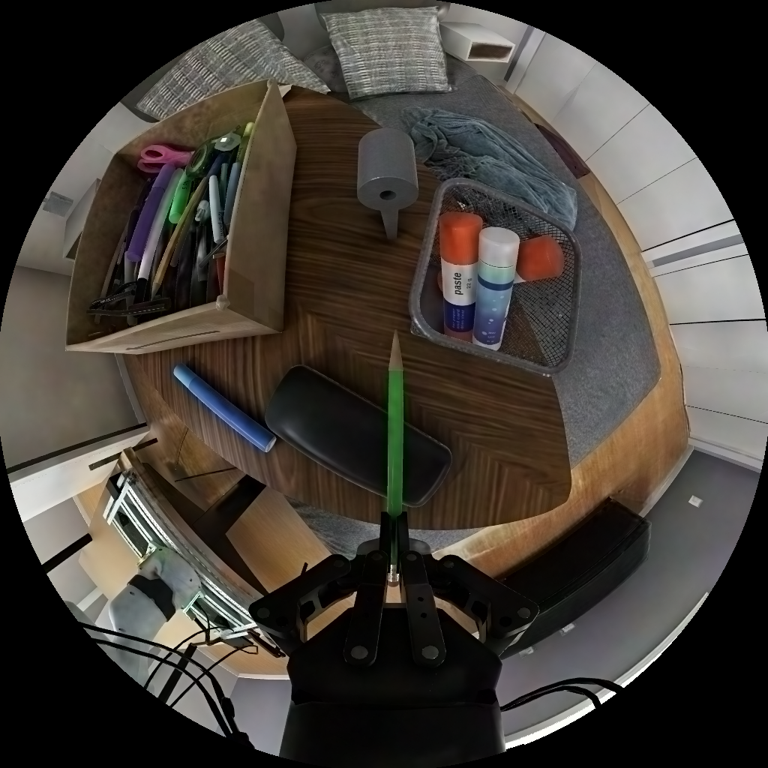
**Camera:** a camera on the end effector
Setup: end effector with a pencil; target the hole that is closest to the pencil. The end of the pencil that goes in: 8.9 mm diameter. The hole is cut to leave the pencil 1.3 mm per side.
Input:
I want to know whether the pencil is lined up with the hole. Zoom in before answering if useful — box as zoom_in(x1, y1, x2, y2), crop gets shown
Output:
zoom_in(250, 150, 500, 400)
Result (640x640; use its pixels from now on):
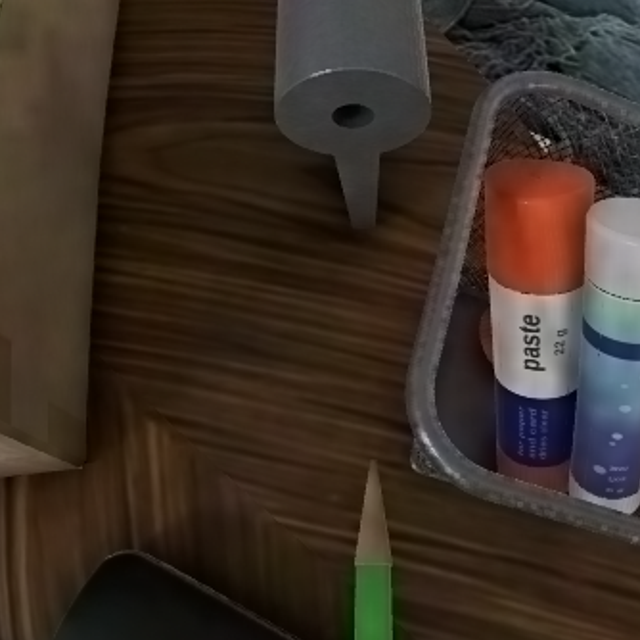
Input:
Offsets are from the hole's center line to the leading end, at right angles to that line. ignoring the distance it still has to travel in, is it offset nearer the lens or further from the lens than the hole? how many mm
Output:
further from the lens, 4.1 mm
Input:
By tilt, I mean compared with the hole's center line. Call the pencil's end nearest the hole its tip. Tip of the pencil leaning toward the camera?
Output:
No
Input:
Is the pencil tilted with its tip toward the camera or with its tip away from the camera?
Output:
It's tilted 4° with its tip away from the camera.
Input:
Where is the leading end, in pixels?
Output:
(373, 460)
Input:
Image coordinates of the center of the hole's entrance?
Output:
(353, 116)
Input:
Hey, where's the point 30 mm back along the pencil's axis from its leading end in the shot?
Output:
(373, 586)
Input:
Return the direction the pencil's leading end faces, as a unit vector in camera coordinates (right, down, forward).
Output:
[0.00, -1.00, 0.00]
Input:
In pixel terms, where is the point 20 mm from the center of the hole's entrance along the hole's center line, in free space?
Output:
(355, 175)
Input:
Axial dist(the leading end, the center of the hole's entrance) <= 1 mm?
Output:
no
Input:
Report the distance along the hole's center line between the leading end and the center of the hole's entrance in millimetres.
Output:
95.7 mm
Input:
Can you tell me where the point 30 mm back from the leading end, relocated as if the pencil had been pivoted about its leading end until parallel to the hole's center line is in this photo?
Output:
(375, 586)
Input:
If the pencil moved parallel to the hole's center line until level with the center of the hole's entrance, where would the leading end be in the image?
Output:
(362, 124)
